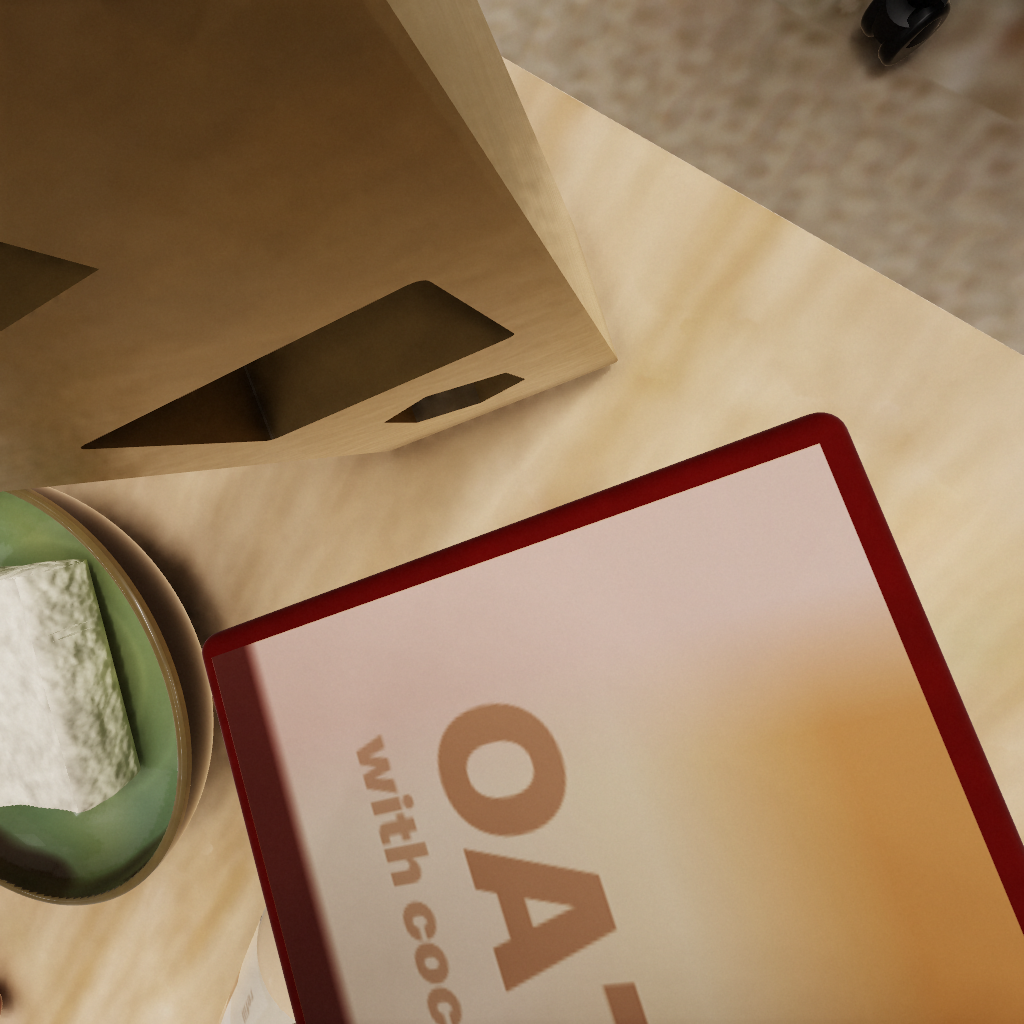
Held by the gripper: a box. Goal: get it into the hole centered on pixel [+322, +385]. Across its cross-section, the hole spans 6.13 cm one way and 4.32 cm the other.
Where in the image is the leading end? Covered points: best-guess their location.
(525, 536)

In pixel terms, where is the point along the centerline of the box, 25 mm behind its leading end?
(594, 741)

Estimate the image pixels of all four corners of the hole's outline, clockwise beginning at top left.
(73, 449), (423, 277), (516, 334), (271, 440)

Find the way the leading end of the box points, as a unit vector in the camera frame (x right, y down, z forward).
[-0.32, -0.94, 0.12]

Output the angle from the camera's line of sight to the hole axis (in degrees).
75.6

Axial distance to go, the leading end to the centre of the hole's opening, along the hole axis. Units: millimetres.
32.7 mm

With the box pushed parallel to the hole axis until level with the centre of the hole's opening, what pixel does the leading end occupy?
(433, 272)

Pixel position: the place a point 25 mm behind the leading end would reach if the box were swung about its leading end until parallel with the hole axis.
(591, 726)

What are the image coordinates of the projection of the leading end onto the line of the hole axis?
(387, 562)

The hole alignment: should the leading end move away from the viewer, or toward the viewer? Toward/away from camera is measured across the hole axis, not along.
Away

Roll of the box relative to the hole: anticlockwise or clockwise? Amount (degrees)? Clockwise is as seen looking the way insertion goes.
0.9° clockwise

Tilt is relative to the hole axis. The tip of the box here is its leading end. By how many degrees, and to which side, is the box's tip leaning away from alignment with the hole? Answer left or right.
2.1 degrees, right

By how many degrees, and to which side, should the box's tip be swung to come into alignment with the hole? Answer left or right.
2.1 degrees, left

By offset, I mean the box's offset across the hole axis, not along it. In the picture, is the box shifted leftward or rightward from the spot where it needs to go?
It's shifted rightward.

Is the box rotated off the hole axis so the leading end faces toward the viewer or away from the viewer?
Away

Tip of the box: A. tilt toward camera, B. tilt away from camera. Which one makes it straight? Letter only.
A
